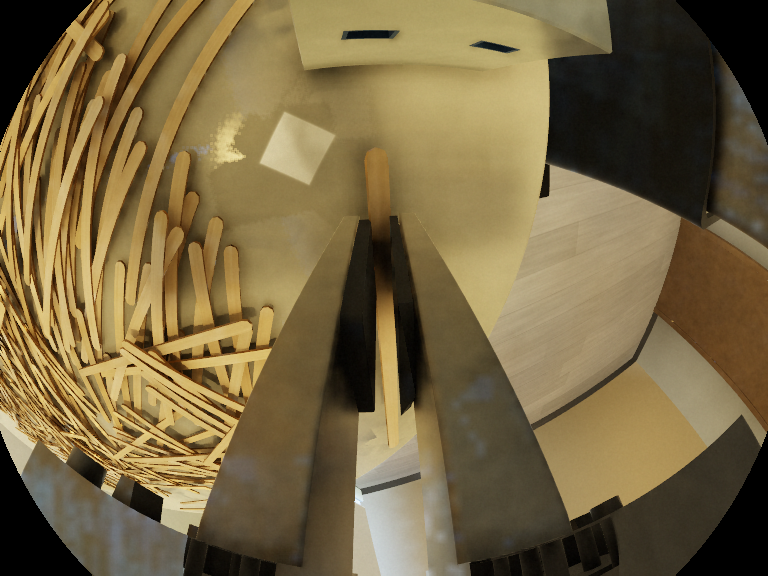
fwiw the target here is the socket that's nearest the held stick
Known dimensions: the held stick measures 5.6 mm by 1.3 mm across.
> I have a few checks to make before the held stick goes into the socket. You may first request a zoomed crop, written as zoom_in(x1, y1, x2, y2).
zoom_in(220, 0, 530, 310)
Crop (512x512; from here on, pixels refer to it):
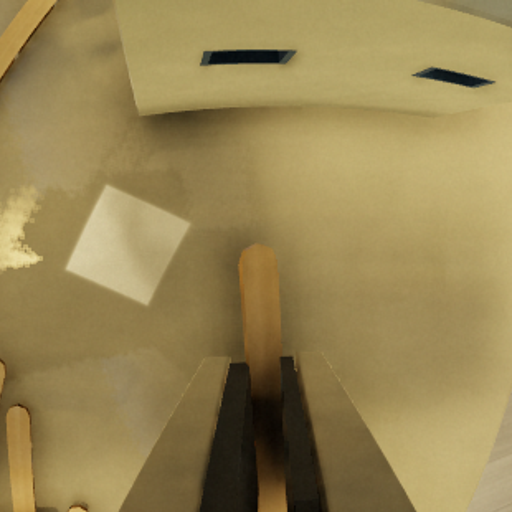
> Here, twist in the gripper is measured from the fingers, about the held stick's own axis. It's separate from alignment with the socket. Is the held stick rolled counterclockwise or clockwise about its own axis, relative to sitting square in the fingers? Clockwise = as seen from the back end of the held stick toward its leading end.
Clockwise
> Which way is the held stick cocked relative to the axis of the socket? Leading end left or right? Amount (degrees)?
0.5° right
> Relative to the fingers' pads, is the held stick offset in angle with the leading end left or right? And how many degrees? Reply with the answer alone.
0.0°
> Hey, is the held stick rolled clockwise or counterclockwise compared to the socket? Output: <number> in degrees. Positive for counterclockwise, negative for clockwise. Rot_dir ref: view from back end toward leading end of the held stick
-15.4
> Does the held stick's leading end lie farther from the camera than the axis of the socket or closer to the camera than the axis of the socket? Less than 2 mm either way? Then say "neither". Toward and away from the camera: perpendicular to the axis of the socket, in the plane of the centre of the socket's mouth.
Farther
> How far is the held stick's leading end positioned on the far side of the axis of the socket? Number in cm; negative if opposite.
+0.38
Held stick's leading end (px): (257, 243)
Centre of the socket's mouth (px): (247, 57)
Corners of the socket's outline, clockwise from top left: (212, 52), (288, 51), (279, 62), (208, 64)
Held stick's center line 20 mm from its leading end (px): (264, 373)
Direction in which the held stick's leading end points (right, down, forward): [-0.05, -0.85, -0.53]
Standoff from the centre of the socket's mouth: 2.69 cm
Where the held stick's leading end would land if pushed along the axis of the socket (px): (244, 65)
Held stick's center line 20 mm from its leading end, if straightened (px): (266, 372)
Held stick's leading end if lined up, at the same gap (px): (260, 245)
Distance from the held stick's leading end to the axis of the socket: 0.39 cm
